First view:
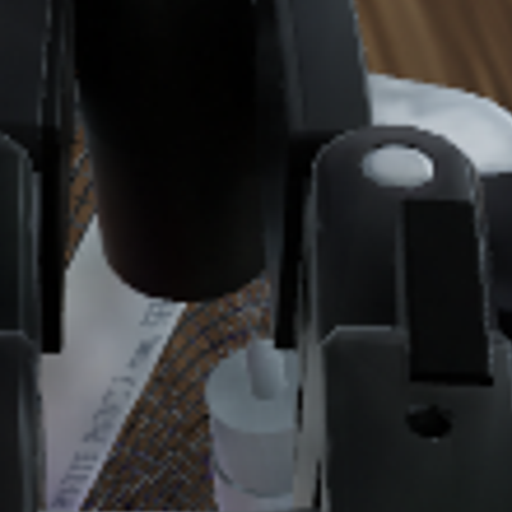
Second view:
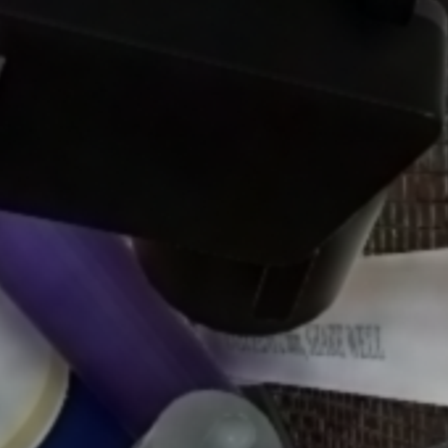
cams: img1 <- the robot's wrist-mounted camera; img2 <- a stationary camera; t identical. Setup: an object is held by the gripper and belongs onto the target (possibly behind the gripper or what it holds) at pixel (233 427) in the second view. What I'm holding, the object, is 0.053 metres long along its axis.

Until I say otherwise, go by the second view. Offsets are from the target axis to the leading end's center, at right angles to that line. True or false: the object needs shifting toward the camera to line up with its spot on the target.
True

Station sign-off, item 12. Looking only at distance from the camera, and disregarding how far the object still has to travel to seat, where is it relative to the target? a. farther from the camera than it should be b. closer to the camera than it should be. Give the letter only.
a

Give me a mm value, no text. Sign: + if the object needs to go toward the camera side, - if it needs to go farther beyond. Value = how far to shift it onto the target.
6.1

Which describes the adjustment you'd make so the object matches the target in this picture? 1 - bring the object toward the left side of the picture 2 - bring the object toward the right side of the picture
1

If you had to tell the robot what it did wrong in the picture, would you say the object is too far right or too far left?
I'd say it's too far right.

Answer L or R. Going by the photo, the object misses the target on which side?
R

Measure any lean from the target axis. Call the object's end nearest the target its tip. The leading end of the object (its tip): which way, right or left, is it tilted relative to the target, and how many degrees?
Left, 11°

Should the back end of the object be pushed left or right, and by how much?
Left, 11°
